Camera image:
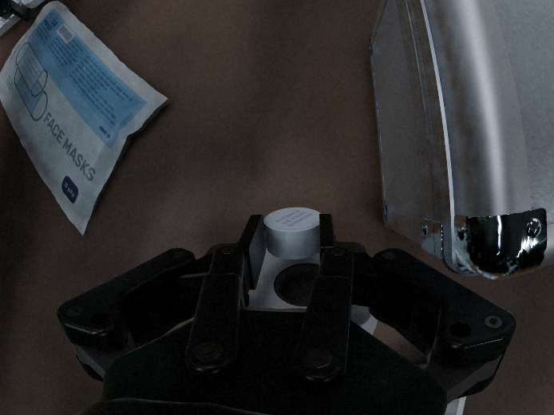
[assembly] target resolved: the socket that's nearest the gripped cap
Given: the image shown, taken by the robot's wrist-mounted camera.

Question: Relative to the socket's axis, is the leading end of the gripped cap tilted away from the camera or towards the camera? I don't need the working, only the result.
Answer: Towards

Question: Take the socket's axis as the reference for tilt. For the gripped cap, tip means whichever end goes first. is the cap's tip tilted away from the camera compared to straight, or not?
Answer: no

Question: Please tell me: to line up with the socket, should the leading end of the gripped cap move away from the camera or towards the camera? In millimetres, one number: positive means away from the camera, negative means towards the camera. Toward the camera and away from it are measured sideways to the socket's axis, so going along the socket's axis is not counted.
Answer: 1

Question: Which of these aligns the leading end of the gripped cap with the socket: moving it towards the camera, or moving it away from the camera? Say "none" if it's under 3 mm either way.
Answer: none

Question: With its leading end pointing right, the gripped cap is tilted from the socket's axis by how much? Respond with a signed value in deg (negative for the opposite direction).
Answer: 0

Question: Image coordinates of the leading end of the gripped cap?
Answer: (295, 244)

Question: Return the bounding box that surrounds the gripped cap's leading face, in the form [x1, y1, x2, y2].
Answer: [266, 232, 324, 259]

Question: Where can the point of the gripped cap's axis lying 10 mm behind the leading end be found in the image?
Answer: (294, 227)

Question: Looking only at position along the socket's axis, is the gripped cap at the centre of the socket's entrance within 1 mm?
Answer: No

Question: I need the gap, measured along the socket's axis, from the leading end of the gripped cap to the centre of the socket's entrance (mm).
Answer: 29

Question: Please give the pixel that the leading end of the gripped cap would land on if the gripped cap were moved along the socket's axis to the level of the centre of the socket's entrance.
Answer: (298, 284)
